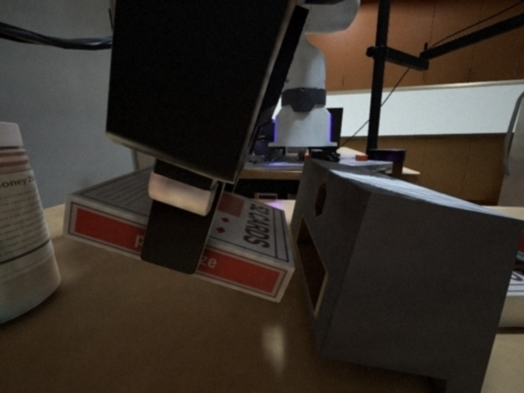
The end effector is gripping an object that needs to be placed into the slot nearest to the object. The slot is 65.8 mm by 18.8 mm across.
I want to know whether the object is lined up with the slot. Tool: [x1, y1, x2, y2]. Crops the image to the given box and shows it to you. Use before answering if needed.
[30, 103, 320, 393]
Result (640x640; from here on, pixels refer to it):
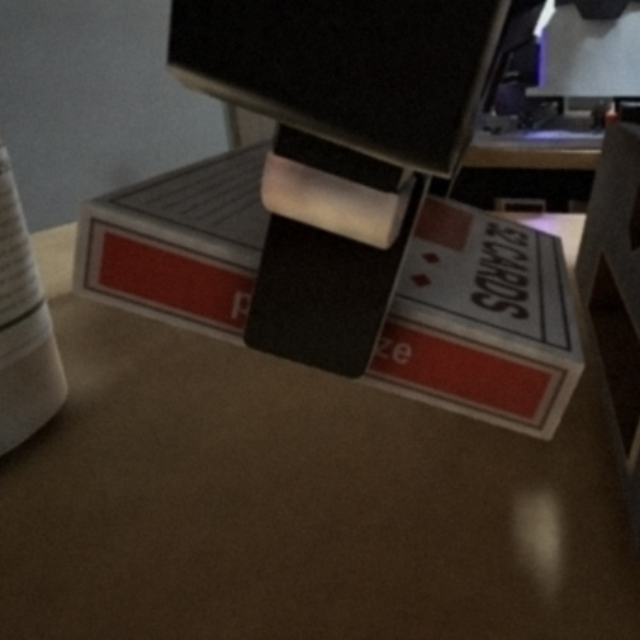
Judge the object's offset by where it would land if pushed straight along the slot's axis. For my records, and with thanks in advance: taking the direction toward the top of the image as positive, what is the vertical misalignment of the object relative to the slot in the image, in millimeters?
+0.9 mm
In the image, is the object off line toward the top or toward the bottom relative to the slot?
Toward the top
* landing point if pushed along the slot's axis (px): (610, 326)
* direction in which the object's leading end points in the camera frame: [0.94, 0.32, 0.07]
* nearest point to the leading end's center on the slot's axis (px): (558, 320)
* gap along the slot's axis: 13.1 mm
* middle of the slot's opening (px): (611, 330)
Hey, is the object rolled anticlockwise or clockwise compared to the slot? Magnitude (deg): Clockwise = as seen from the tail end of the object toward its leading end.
clockwise, 3 degrees
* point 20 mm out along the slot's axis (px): (529, 315)
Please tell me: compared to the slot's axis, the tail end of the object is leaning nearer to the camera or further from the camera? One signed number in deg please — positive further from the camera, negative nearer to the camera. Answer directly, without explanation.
-5
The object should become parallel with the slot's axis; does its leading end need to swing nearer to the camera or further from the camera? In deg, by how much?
nearer, 5 degrees
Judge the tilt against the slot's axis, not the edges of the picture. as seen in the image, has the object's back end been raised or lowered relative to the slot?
it's been raised.
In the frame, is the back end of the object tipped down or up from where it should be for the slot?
up
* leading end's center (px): (557, 316)
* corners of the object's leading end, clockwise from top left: (562, 236), (586, 365), (550, 443), (540, 288)
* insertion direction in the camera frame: [0.98, 0.18, 0.01]
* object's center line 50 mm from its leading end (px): (359, 251)
